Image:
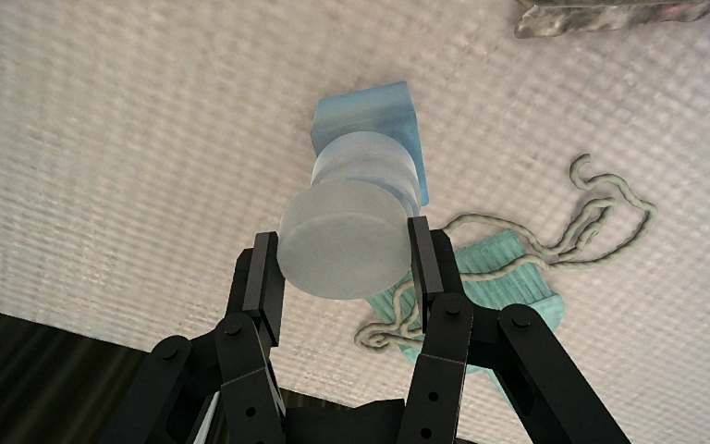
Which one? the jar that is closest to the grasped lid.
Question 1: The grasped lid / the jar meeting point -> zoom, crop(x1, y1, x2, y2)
crop(240, 90, 470, 320)
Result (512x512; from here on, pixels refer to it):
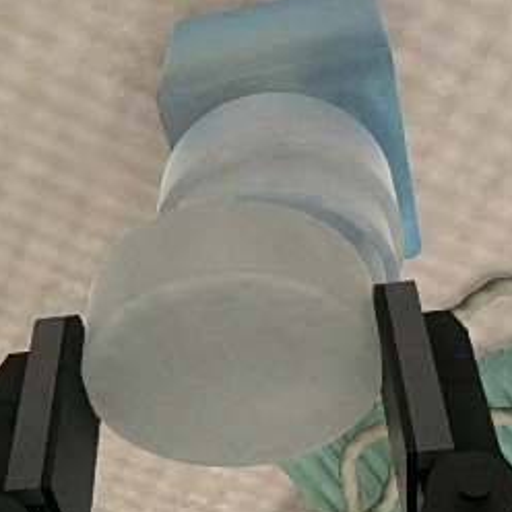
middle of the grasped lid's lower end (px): x=231, y=304
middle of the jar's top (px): x=279, y=298
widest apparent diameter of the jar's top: 243 px
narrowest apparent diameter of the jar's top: 200 px
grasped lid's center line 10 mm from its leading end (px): x=232, y=346
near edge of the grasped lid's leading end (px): x=231, y=197
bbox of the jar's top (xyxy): [158, 191, 400, 392]
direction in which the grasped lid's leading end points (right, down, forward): [-0.03, -0.72, 0.70]
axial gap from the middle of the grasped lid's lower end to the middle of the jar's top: 6.9 mm
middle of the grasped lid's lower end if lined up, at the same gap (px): x=279, y=319
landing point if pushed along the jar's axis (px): x=232, y=284

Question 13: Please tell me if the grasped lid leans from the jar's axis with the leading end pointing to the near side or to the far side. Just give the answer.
near side

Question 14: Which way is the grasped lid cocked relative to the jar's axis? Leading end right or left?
left

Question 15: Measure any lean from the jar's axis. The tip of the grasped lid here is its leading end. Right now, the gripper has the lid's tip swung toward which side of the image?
Left

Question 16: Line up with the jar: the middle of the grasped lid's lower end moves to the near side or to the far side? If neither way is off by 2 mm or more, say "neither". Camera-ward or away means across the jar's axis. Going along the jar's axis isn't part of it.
far side

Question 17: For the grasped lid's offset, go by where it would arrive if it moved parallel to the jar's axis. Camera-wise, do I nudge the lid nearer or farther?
farther
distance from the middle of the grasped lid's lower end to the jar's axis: 9.1 mm
